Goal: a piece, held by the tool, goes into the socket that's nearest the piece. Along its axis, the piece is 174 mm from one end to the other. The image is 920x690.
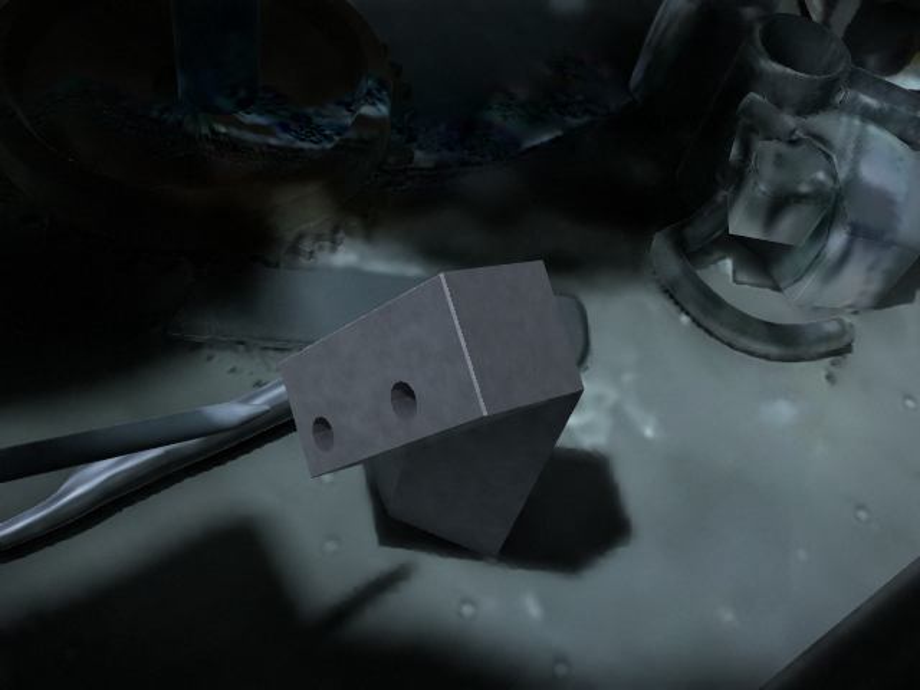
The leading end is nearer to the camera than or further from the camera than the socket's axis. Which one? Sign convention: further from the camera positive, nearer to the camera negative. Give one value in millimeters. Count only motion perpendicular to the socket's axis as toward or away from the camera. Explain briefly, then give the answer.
Leading end at (268, 408), socket at (403, 401)
Gap along the axis ≈ 27.3 mm
Pushed straight in, it lands at (384, 383)
Its miss has a component of 15.0 px further from the camera
Scale that way ≈ 3.12 px/mm
Offset = 15.0 / 3.12 = 4.8 mm
Answer: 4.8
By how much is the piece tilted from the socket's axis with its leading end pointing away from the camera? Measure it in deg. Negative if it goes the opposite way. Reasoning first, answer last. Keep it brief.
Leading end at (268, 408)
30 mm back along its center line: (109, 442)
If it were straight, that would be at (109, 442)
The difference has a component of 0.0 px nearer to the camera
At about 2.5 px/mm, that's 0.0 / 2.5 = 0.0 mm
Its tail end leans asin(0.0 / 30) = 0° that way
Answer: 0
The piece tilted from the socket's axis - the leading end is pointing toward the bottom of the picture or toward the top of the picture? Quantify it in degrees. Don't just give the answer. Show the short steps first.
Leading end at (268, 408)
30 mm back along its center line: (109, 442)
If it were straight, that would be at (109, 442)
The difference has a component of 0.0 px toward the bottom of the picture
At about 6.21 px/mm, that's 0.0 / 6.21 = 0.0 mm
Its tail end leans asin(0.0 / 30) = 0° that way
Answer: 0 degrees
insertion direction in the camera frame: [0.72, -0.14, 0.68]
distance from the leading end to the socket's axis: 6.5 mm
